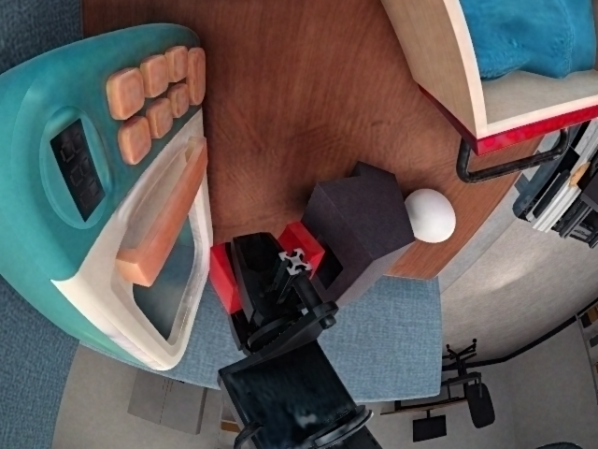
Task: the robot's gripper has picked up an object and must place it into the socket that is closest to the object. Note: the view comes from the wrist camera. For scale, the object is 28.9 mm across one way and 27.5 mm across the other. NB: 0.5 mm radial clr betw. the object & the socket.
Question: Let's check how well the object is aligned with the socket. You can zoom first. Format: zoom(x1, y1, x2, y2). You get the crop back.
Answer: zoom(150, 130, 350, 330)
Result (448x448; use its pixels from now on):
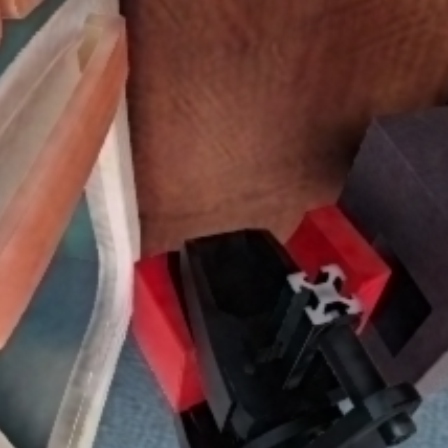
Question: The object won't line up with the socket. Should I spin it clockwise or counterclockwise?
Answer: Spin it 5.7° clockwise.
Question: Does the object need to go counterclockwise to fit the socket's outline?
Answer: No
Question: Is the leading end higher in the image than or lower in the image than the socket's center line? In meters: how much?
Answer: Higher, 0.0113 m
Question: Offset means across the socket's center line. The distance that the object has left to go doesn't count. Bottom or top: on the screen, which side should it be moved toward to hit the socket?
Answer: bottom
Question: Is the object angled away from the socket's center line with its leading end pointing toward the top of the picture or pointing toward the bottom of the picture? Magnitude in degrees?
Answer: Up, 2.5°
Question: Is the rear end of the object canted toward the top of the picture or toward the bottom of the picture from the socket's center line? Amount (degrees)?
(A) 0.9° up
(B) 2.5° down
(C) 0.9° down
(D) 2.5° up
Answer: B
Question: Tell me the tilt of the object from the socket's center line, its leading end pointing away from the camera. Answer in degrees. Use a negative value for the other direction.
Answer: 4.7
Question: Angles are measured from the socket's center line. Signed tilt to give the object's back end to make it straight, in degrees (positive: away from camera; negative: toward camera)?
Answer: +4.7°
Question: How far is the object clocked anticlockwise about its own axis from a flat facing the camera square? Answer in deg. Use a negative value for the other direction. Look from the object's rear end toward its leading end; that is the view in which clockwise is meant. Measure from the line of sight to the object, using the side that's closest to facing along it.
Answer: 30.4
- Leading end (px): (347, 270)
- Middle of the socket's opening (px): (387, 297)
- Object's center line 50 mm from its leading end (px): (190, 328)
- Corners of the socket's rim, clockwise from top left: (379, 230), (433, 309), (394, 358), (349, 286)
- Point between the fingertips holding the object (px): (198, 278)
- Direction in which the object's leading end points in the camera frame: [0.78, -0.23, 0.58]
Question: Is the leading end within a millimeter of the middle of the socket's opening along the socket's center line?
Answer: No
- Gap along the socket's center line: 0.0106 m
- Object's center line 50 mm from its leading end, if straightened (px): (183, 321)
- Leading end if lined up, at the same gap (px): (358, 307)
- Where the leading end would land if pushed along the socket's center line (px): (376, 260)
